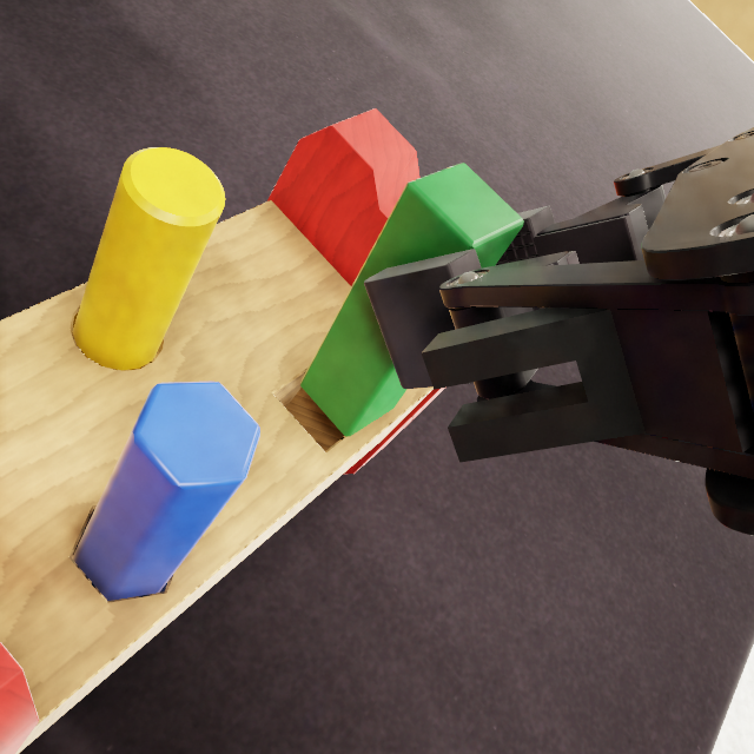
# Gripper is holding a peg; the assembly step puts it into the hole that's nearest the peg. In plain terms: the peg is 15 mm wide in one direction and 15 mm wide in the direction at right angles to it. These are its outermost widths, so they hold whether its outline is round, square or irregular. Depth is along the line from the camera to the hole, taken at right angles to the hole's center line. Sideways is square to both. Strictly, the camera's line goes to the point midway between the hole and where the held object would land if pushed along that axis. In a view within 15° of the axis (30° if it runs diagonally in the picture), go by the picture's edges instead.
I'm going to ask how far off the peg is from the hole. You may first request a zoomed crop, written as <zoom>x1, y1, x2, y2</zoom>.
<zoom>130, 190, 500, 560</zoom>
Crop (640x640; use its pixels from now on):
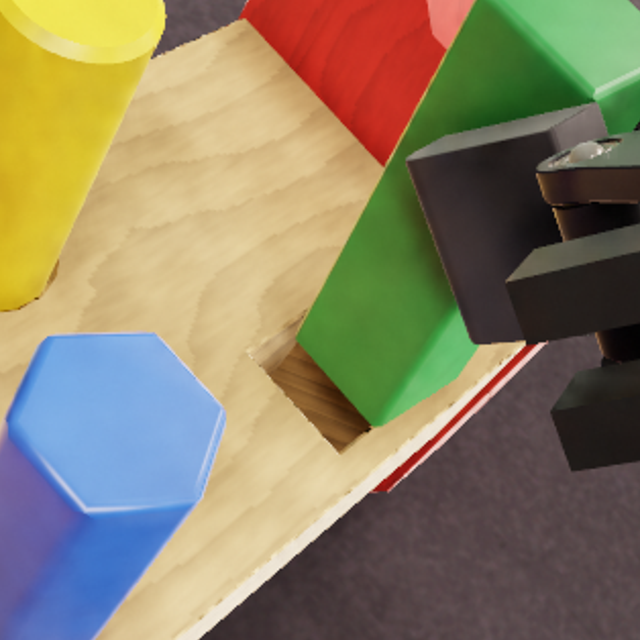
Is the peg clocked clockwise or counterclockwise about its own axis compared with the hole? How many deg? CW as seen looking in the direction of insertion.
clockwise, 5 degrees
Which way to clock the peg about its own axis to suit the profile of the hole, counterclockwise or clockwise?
counterclockwise
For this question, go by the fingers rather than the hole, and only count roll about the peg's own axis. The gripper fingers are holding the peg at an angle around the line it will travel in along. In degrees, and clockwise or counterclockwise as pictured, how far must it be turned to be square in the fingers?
3 degrees, counterclockwise
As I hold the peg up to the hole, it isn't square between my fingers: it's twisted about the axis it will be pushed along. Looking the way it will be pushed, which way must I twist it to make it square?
Counterclockwise
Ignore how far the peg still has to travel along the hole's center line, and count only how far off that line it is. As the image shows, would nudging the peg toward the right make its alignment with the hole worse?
Yes
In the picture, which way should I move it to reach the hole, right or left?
left
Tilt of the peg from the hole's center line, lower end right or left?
right
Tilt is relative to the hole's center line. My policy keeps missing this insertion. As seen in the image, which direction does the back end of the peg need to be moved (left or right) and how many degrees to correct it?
Right, 6 degrees
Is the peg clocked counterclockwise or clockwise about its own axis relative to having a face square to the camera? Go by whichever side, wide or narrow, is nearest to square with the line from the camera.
clockwise
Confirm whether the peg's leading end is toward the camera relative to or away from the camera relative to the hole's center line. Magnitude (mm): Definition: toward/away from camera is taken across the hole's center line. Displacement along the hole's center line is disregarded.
away, 2 mm
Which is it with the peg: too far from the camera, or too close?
Too far from the camera, 2 mm.
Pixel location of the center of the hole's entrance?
(337, 369)
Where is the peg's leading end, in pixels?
(375, 359)
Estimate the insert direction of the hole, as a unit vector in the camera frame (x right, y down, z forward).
[-0.45, 0.51, 0.73]
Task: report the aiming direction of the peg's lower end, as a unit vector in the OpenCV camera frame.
[-0.38, 0.58, 0.72]
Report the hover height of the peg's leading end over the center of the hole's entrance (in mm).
4 mm
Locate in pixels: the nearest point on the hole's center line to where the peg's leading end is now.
(349, 354)
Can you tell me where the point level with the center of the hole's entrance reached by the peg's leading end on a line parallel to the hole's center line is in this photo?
(362, 374)
